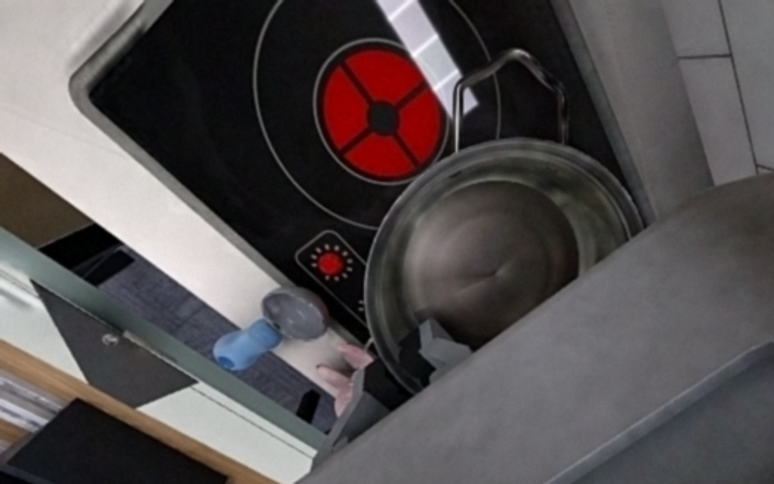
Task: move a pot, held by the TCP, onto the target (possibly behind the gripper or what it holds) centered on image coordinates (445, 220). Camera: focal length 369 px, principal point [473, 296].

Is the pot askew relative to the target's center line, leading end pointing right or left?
Left
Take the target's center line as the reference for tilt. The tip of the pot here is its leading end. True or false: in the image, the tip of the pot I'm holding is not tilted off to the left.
False
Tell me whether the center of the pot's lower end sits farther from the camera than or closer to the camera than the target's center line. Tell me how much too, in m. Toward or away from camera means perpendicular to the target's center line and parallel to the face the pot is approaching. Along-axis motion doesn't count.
Farther, 0.0076 m
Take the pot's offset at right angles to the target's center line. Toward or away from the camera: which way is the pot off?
Away from the camera
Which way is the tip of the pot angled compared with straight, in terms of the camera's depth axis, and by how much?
Away from the camera, 11°
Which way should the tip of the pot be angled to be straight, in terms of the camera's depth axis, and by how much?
Toward the camera, 11°
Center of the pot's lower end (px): [494, 274]
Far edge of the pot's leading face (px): [511, 356]
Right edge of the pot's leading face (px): [584, 252]
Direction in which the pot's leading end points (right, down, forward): [-0.20, -0.32, 0.93]
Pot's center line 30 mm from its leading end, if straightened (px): [507, 315]
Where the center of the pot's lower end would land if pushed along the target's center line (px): [480, 227]
